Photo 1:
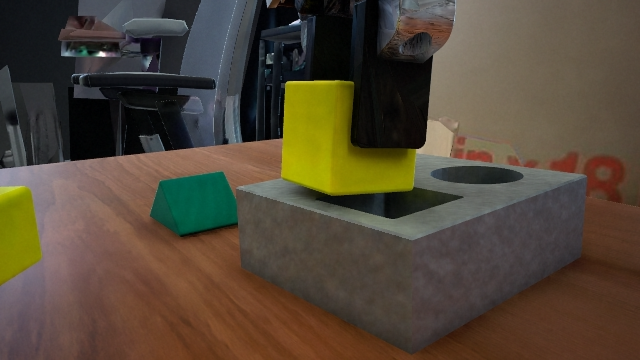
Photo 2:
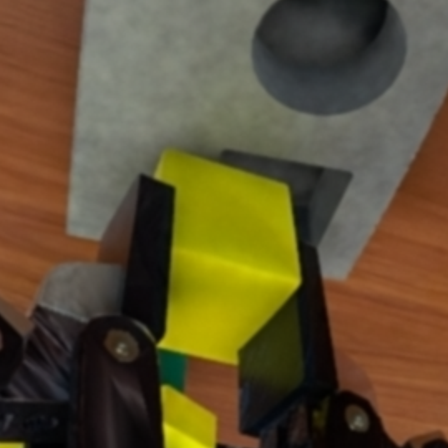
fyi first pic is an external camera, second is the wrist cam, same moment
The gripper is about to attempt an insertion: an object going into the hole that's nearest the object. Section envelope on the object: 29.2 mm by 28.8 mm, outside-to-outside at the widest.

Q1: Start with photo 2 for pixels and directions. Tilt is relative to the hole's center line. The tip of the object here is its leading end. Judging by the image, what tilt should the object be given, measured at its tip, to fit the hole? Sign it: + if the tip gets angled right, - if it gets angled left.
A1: 1.8°
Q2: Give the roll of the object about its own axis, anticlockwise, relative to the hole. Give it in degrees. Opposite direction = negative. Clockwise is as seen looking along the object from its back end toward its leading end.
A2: -8.6
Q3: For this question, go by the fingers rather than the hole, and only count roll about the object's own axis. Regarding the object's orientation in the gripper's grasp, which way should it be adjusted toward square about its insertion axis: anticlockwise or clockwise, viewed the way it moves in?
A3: Clockwise
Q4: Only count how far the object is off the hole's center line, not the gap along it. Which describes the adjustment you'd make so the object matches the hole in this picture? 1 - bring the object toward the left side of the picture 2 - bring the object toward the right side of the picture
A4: 2
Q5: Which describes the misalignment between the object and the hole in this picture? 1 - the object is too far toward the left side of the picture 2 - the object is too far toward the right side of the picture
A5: 1
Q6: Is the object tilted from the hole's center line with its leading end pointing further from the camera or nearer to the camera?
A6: further
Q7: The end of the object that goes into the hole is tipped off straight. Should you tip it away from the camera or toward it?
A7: toward
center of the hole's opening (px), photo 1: (388, 198)
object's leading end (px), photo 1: (345, 185)
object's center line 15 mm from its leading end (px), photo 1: (348, 135)
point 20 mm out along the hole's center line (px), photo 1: (388, 126)
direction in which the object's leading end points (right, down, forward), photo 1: [-0.05, 0.99, 0.15]
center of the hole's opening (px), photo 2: (270, 208)
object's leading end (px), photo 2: (205, 212)
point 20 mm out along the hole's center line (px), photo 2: (273, 278)
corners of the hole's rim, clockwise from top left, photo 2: (221, 148), (354, 172), (311, 259), (194, 240)
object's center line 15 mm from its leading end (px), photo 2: (203, 259)
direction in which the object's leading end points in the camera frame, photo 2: [0.08, -0.55, 0.83]
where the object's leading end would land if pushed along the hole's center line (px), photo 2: (205, 206)
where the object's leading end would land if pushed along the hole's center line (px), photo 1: (345, 191)
